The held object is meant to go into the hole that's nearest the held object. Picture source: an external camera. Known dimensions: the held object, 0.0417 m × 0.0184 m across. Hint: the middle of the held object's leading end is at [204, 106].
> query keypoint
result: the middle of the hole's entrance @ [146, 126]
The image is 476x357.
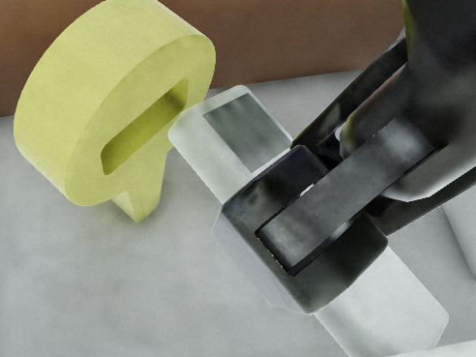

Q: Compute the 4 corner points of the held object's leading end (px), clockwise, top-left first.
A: [183, 107], [242, 80], [221, 105], [163, 134]
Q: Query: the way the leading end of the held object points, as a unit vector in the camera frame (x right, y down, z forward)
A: [-0.62, -0.76, 0.19]
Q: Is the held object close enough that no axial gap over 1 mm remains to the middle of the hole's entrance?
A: no
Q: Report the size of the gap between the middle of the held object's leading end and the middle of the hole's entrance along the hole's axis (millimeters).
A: 8.3
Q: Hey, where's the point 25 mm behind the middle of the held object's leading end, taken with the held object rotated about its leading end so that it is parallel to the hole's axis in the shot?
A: [252, 144]
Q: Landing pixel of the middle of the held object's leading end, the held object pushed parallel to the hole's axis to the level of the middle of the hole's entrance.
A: [188, 94]
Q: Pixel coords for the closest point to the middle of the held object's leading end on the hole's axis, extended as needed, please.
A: [162, 139]
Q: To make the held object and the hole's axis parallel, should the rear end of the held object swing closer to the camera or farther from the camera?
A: closer
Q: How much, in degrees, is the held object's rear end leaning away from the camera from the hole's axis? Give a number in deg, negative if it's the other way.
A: +6
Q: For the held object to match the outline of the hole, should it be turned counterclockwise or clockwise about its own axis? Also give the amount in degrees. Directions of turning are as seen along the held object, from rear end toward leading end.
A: 26° counterclockwise
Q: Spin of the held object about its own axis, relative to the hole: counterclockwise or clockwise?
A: clockwise
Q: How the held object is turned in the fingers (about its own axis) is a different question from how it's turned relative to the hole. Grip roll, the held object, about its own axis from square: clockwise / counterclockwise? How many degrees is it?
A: 20° clockwise
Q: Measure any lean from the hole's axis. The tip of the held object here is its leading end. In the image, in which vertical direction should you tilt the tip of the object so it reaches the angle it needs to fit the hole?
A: Down
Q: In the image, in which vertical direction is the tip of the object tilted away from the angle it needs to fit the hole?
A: Up
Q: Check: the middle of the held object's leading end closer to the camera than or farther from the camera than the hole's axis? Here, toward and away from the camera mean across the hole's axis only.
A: farther
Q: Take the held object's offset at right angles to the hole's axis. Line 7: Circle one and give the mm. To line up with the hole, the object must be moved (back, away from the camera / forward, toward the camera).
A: Forward, toward the camera, 13.8 mm
